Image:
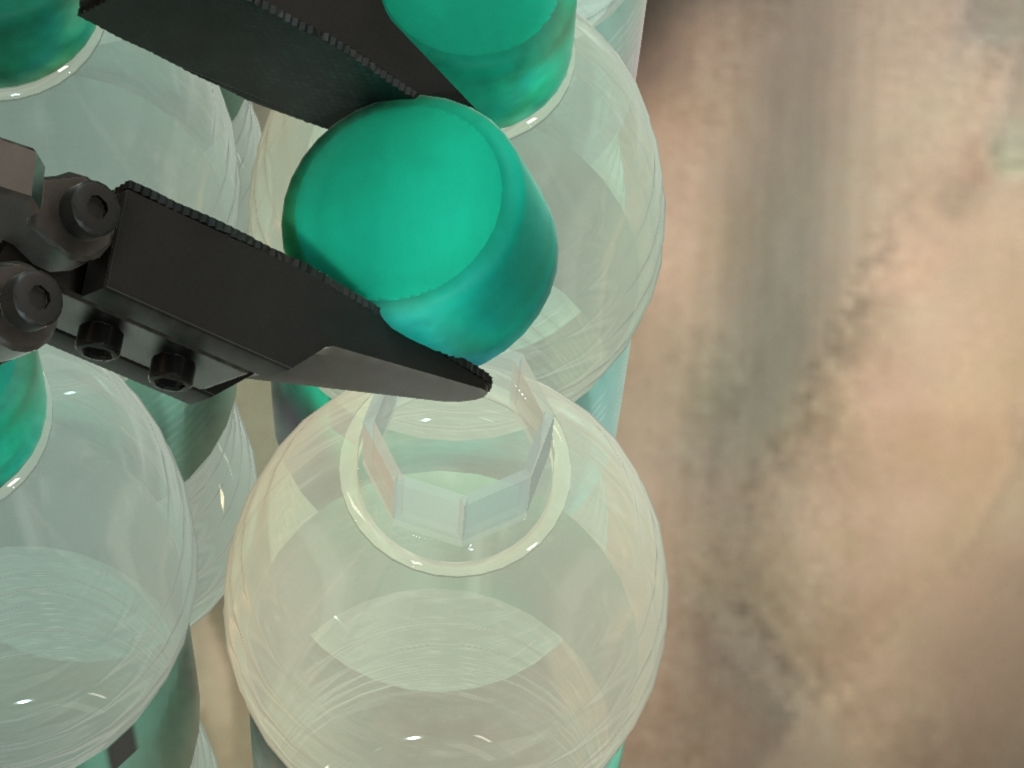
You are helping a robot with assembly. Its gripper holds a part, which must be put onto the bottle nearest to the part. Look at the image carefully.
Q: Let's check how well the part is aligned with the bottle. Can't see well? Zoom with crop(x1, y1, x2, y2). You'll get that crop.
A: crop(190, 110, 750, 670)
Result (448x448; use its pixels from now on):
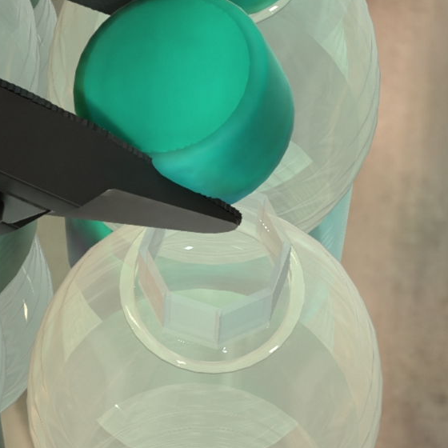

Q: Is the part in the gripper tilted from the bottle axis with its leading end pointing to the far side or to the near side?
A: Far side

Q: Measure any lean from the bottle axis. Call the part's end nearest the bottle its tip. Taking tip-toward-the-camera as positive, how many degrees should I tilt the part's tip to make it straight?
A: 2 degrees

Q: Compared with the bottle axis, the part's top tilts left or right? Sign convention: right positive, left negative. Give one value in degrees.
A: -17

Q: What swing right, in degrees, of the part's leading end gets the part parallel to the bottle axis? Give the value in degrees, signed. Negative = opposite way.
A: -17

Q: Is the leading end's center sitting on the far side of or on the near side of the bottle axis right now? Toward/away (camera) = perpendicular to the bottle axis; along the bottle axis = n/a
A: Far side

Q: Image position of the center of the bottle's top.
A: (214,245)

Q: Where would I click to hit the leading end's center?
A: (198,124)

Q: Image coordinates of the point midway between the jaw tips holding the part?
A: (247,140)

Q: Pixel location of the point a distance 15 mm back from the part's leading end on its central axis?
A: (171,81)

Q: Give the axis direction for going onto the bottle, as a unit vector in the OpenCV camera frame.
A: [-0.04, 0.42, 0.90]

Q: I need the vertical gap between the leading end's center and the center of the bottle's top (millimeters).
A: 37 mm

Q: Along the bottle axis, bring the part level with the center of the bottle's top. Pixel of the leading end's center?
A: (193,225)

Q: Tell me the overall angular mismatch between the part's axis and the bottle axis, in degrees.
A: 17°
